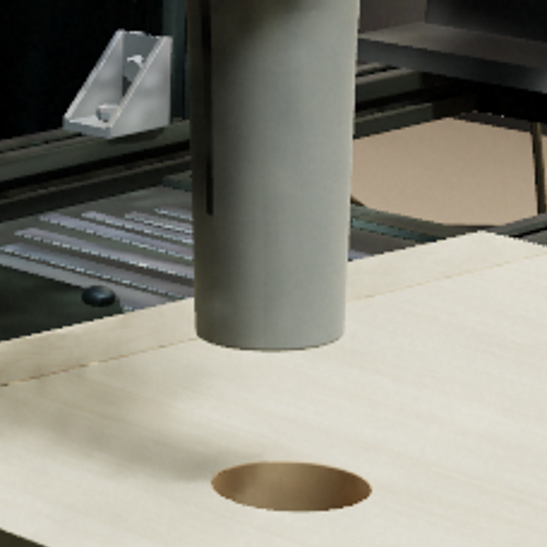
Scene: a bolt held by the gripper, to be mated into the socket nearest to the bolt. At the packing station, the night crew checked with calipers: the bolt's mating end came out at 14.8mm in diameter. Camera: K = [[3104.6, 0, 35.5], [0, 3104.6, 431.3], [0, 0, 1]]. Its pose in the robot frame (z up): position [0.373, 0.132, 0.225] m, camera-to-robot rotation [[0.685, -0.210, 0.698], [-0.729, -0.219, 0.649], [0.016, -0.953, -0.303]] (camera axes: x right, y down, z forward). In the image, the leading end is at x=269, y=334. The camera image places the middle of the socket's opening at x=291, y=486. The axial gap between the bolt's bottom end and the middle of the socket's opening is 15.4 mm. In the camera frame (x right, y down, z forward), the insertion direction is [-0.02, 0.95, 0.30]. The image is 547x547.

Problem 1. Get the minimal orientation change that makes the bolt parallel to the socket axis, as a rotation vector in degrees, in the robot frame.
[2, 0, 0]

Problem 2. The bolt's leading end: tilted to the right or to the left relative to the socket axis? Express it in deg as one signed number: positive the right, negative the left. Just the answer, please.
+2

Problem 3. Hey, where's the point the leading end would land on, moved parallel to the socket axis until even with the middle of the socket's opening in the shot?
x=263, y=485

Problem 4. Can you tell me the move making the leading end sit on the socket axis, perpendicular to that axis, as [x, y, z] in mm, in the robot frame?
[1.7, -2.1, 0.0]

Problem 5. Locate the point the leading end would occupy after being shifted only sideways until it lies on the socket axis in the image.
x=297, y=335

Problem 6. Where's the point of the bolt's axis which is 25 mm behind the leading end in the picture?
x=271, y=76

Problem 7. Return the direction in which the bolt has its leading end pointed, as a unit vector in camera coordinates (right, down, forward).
[0.01, 0.96, 0.28]

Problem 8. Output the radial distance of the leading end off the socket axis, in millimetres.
2.7 mm
